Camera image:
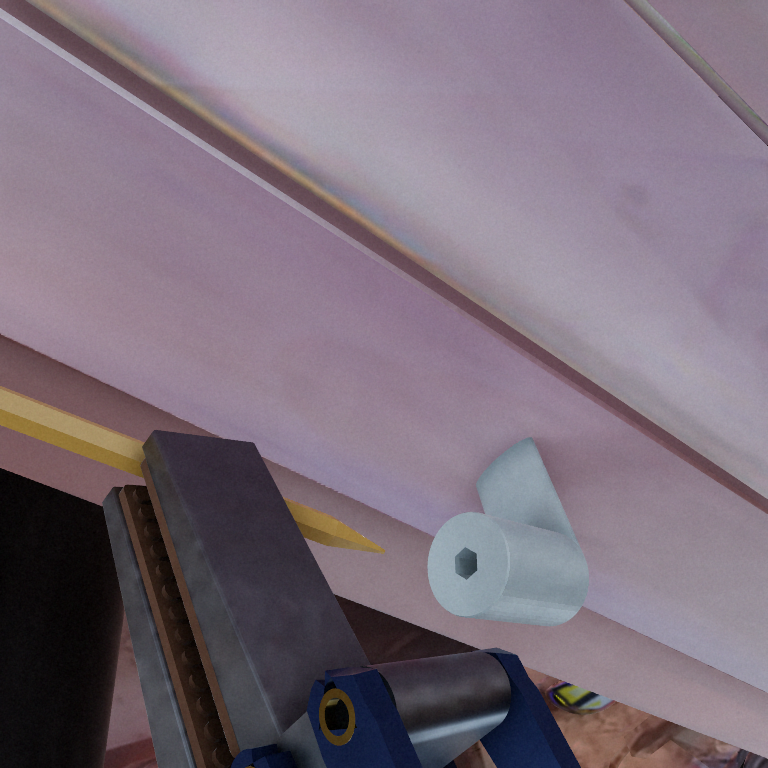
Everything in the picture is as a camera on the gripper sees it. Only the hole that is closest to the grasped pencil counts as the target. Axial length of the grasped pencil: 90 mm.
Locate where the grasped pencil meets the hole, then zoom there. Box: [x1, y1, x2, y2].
[210, 380, 530, 700]
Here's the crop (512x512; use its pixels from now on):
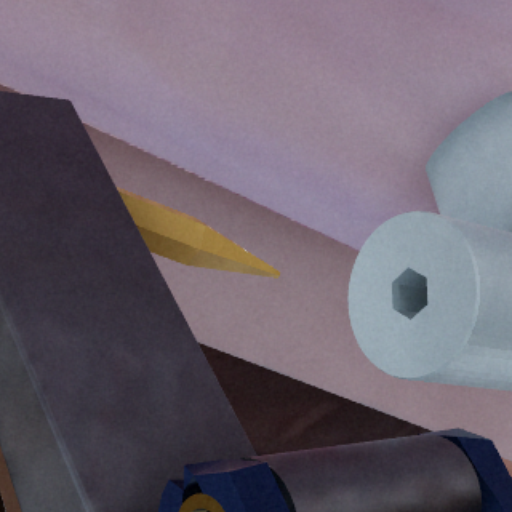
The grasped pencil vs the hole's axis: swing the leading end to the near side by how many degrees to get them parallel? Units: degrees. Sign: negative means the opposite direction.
-13
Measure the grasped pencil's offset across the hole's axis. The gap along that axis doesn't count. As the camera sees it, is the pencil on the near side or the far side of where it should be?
the far side
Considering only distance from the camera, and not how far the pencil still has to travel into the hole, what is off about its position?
It is too far from the camera
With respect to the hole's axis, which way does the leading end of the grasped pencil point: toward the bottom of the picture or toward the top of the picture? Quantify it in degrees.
9° down
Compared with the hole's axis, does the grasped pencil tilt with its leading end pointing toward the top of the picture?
no
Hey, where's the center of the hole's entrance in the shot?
(409, 293)
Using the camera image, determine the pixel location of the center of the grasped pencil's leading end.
(278, 274)
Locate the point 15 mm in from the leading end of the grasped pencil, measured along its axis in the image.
(184, 238)
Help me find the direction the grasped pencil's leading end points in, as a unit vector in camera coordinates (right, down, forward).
[0.79, 0.40, 0.46]
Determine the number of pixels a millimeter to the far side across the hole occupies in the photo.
5.5
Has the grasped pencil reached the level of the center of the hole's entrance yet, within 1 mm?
no
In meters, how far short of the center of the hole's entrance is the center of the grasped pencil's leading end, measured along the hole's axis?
0.023 m
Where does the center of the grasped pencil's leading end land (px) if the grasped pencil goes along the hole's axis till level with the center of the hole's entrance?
(387, 293)
